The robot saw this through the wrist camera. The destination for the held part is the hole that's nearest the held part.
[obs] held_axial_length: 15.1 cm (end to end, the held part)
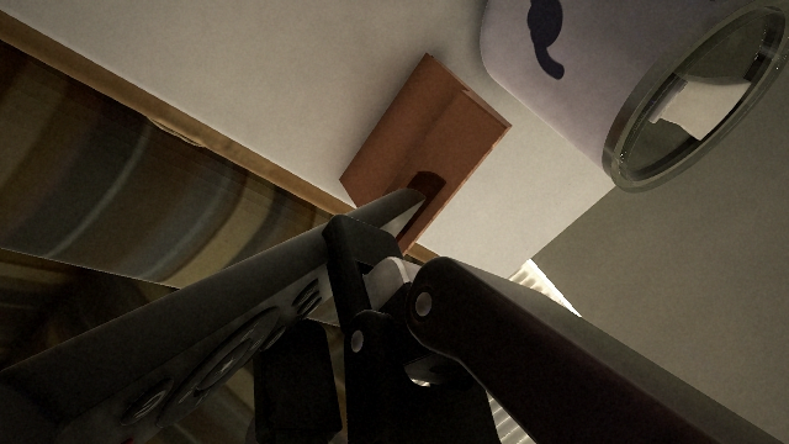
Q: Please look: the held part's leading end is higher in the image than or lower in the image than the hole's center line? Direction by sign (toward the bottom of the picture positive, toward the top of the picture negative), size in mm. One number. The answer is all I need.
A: 5
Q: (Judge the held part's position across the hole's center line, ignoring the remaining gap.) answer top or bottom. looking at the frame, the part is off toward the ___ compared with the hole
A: bottom
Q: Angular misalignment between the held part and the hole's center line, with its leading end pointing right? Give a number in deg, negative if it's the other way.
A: 1
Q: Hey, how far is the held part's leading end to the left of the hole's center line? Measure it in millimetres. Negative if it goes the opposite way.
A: 4
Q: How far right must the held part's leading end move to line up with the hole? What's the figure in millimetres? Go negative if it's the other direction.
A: 4
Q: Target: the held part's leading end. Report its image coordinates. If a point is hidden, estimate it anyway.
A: (390, 219)
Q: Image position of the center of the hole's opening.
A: (407, 204)
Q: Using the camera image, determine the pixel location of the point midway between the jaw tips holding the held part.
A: (320, 278)
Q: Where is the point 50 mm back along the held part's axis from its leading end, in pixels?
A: (337, 251)
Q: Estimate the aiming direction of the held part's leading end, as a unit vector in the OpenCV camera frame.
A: [0.35, -0.22, 0.91]
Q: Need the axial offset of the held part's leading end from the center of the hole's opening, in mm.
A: 12 mm
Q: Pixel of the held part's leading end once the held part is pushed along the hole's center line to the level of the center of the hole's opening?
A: (399, 213)
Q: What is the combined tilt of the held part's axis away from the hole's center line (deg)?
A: 1 degree
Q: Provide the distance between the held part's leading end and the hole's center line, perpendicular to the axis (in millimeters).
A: 6 mm
